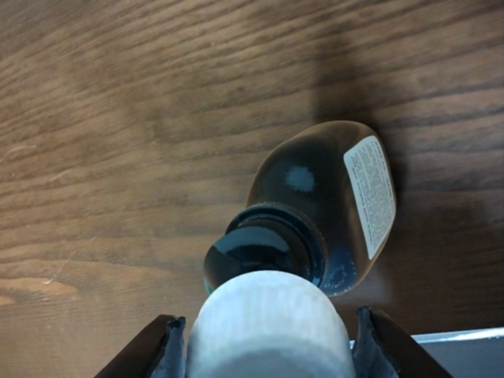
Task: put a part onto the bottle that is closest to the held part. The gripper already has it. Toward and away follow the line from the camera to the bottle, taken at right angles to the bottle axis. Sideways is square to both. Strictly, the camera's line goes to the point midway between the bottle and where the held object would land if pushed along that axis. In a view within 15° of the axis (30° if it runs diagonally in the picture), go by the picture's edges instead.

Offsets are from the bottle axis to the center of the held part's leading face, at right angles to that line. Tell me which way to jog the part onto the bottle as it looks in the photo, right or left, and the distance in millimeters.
Left, 11.0 millimeters

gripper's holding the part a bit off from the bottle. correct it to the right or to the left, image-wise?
to the left

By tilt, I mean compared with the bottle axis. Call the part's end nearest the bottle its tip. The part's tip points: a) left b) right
a

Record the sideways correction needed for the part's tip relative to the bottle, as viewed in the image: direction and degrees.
Right, 22°

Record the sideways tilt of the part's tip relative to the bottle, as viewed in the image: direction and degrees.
Left, 22°
